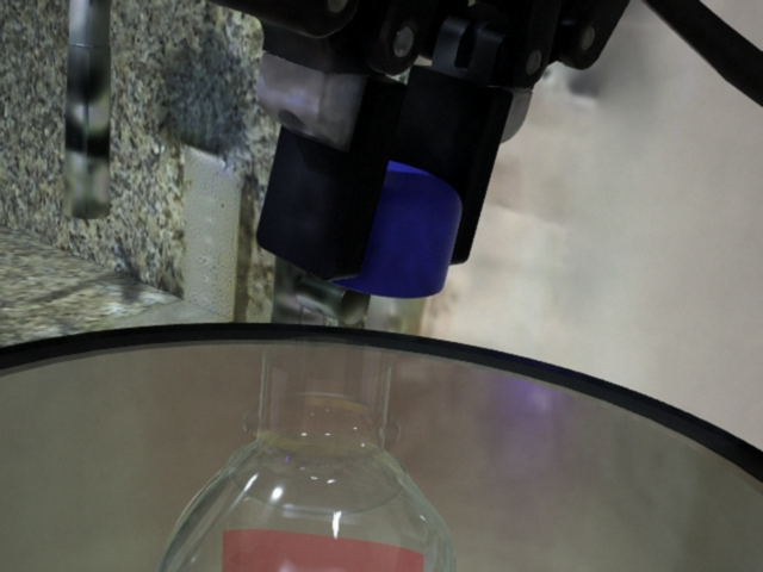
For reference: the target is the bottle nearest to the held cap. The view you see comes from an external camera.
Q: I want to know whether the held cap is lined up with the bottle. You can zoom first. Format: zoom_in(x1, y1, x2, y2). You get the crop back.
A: zoom_in(210, 110, 550, 450)
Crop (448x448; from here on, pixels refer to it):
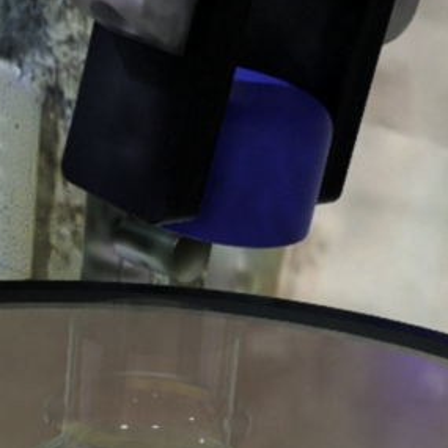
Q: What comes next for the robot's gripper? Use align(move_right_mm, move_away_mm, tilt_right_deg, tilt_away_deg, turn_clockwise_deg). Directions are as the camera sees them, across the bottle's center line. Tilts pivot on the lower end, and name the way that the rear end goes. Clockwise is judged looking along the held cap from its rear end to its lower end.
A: align(-6.6, -9.5, -8, 4, 0)
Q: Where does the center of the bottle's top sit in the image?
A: [155, 325]
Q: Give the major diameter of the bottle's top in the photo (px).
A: 169 px
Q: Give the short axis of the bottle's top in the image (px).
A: 57 px
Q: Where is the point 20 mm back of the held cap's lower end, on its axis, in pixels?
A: [238, 85]
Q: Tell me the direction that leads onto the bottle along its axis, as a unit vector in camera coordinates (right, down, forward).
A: [-0.09, 0.96, 0.27]
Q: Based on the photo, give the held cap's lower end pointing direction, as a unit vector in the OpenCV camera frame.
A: [-0.22, 0.92, 0.32]
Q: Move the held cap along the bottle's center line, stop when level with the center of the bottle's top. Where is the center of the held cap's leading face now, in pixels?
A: [200, 308]
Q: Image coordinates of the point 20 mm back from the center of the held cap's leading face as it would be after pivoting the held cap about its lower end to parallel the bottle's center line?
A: [220, 80]
